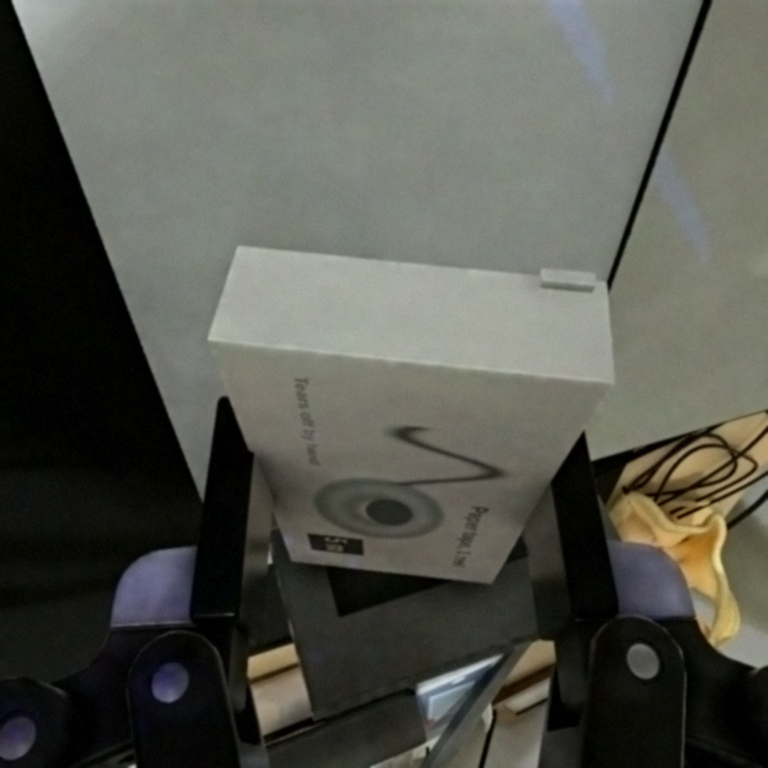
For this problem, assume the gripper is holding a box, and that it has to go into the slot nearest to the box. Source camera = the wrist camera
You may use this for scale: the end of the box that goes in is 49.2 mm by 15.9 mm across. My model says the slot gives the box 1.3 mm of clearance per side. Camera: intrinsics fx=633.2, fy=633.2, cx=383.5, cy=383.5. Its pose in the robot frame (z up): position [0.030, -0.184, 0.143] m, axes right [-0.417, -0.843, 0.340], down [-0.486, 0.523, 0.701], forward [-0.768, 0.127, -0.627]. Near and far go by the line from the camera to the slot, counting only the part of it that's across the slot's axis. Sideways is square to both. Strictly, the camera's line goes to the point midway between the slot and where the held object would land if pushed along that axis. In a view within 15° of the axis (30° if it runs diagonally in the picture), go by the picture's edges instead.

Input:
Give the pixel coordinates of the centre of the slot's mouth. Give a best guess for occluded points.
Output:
(425, 550)

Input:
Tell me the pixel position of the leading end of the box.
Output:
(394, 541)

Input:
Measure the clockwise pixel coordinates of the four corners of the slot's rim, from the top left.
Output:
(318, 545), (501, 491), (530, 555), (339, 617)

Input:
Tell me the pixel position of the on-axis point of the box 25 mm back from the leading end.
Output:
(398, 505)

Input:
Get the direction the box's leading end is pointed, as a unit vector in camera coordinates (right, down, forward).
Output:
[-0.02, 0.52, 0.85]

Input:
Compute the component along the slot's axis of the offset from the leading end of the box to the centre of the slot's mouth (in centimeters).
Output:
0.61

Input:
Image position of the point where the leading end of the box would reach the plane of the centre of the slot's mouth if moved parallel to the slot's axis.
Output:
(392, 548)

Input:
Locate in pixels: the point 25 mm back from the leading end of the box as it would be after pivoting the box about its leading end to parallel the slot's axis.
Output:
(405, 505)

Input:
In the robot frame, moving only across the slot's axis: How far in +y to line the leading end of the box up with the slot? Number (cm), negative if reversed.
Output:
-0.69

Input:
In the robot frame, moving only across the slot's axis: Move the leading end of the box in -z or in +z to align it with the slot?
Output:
+z

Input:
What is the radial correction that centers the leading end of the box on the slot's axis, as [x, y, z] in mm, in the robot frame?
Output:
[-4.3, -6.9, 3.1]

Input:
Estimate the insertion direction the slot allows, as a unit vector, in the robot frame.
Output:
[-0.87, 0.45, -0.20]

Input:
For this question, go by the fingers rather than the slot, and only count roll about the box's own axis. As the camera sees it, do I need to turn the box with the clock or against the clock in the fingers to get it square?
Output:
against

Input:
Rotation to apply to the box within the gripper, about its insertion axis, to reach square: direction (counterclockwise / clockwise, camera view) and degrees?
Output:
counterclockwise, 7.0°

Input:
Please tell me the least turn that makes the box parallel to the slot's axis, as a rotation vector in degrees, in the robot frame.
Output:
[0, -2, -3]

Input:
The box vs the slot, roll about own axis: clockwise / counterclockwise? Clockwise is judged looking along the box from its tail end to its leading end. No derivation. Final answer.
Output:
clockwise

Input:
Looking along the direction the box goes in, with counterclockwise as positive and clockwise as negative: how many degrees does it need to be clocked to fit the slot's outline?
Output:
24.4°

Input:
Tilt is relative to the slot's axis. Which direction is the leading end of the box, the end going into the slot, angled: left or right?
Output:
right

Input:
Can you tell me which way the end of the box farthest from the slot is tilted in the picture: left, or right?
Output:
Left
